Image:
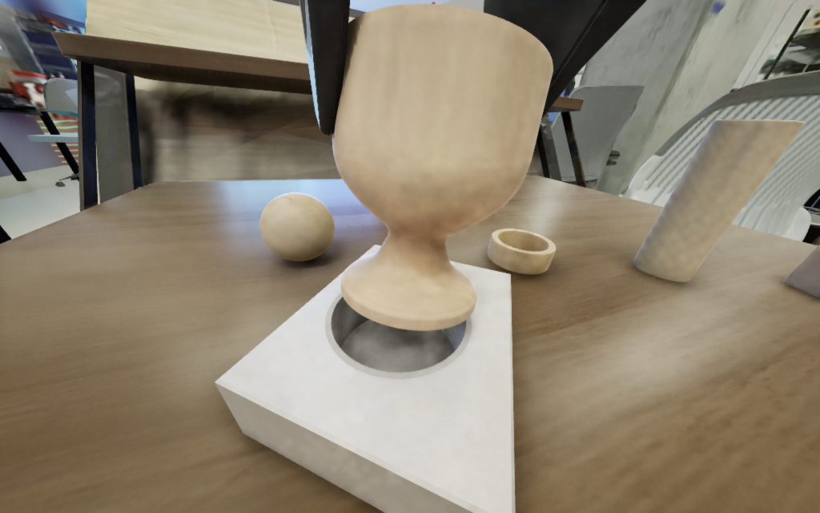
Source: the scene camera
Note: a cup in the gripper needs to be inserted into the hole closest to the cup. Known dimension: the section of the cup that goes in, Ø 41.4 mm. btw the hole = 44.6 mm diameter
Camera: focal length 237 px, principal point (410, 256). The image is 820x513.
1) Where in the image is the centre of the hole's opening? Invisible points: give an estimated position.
(399, 312)
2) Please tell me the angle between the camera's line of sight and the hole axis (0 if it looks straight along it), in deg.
47.7 degrees
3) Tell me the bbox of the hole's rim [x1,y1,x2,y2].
[331, 275, 465, 372]
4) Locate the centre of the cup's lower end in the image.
(408, 289)
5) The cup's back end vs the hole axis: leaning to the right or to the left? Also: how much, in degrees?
right, 5.0 degrees
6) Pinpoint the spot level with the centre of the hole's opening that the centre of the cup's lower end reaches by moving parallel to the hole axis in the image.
(407, 314)
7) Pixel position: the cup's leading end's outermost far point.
(408, 264)
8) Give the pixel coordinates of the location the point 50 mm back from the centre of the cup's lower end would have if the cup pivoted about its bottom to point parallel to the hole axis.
(420, 98)
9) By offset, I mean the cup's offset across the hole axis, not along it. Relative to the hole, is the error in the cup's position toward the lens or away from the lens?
Toward the lens
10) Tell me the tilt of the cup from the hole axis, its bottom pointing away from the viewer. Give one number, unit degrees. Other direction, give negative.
-9.3
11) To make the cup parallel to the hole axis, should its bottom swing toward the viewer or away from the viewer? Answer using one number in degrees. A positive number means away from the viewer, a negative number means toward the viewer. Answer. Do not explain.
9.3
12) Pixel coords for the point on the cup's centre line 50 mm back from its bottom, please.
(437, 107)
